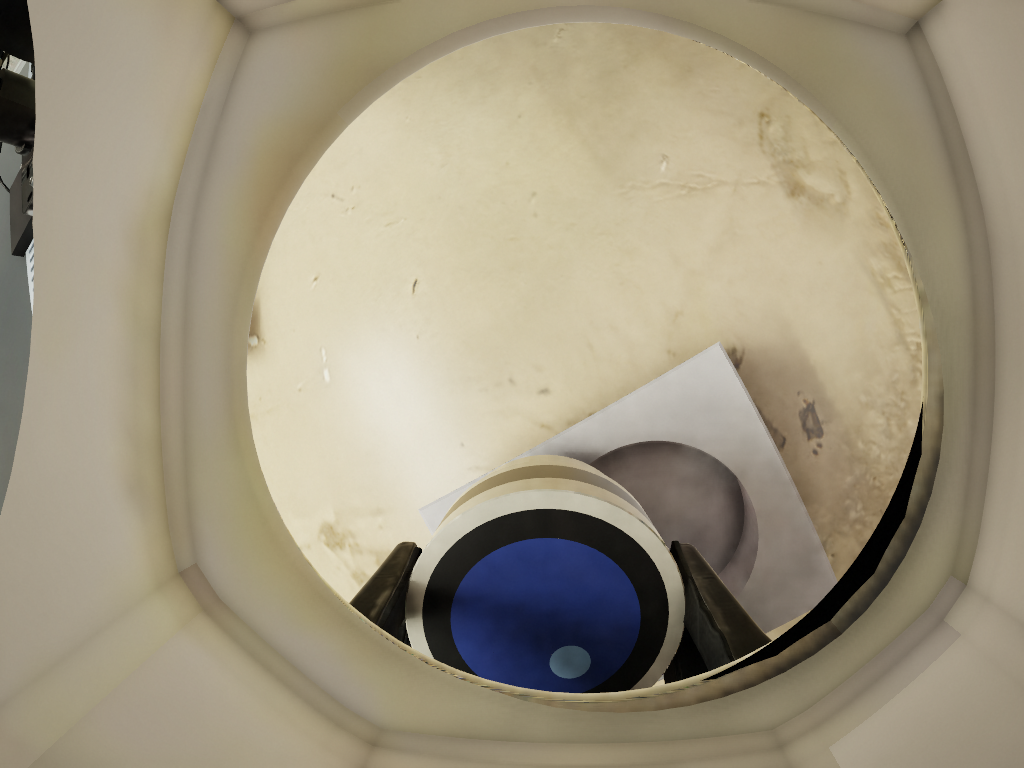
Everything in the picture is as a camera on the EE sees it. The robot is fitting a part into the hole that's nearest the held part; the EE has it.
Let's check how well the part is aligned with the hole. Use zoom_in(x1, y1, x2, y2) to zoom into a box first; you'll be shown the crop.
zoom_in(230, 218, 780, 768)
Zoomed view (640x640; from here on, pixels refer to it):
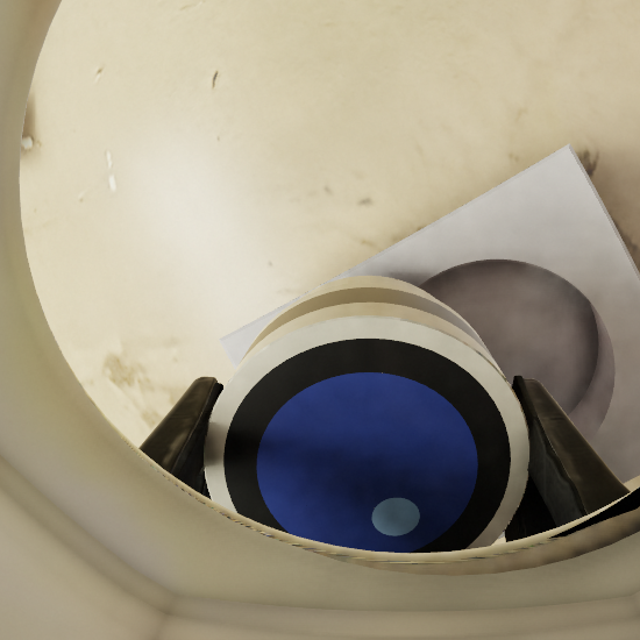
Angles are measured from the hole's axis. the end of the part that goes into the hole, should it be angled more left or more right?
right
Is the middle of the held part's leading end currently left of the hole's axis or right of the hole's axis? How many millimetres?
29 mm left
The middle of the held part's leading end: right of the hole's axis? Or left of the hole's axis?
left
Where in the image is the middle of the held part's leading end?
(367, 377)
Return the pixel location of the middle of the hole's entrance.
(493, 380)
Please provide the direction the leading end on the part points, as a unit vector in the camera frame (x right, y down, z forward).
[0.06, -0.05, 1.00]
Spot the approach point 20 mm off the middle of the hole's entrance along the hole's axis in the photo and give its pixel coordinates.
(491, 410)
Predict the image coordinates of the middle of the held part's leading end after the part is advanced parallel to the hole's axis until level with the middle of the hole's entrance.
(376, 365)
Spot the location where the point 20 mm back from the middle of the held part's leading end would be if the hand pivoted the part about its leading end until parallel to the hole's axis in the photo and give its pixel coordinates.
(345, 407)
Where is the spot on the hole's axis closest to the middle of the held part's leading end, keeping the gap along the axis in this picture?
(492, 394)
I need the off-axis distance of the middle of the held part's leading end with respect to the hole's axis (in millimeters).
29
